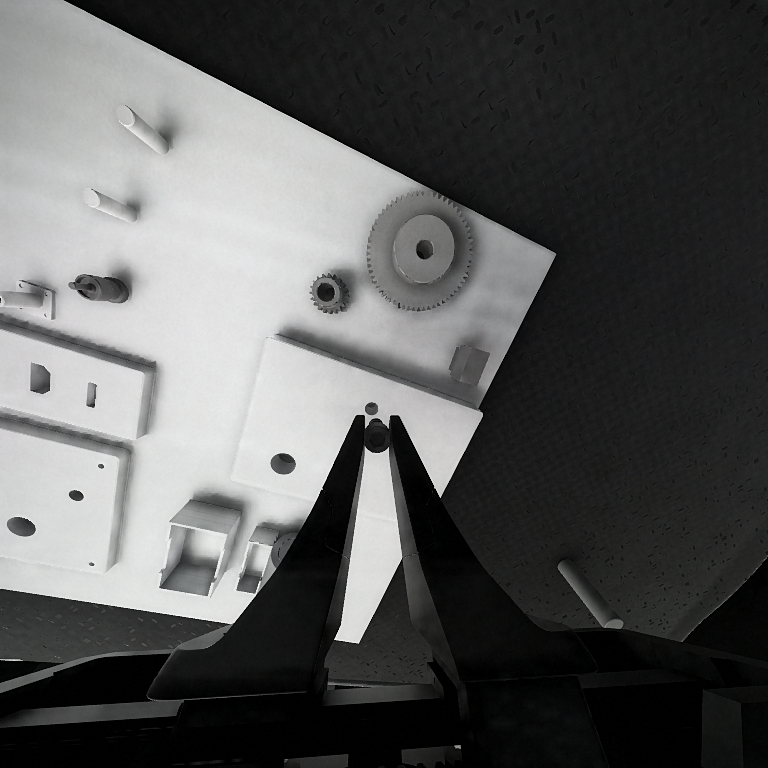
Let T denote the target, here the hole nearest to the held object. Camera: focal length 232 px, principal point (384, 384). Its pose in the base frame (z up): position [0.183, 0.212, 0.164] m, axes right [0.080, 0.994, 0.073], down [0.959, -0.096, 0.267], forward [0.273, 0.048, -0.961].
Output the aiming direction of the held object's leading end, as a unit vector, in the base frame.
[0.22, 0.00, -0.98]
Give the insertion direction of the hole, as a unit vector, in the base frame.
[0.00, 0.00, -1.00]
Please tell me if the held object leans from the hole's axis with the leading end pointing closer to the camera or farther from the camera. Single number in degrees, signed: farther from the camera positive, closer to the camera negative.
13
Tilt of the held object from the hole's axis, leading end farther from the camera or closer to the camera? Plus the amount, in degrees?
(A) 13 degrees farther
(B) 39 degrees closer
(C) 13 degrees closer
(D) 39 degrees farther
A
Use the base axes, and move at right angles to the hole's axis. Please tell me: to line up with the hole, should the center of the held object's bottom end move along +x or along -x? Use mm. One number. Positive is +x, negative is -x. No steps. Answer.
0
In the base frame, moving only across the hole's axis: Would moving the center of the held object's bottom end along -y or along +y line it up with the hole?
-y
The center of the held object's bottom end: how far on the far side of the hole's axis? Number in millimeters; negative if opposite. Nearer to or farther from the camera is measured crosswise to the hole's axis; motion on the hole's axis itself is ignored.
0
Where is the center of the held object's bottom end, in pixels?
(375, 424)
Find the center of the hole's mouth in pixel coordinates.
(371, 408)
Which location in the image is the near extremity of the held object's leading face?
(375, 417)
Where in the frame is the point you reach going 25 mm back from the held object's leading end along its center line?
(377, 437)
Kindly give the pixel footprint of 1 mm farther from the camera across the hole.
1.4
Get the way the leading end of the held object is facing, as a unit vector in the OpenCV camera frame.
[-0.06, -0.05, 1.00]
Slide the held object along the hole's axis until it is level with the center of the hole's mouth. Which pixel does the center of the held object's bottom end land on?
(374, 408)
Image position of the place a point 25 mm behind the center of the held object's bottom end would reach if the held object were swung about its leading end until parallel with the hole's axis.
(377, 448)
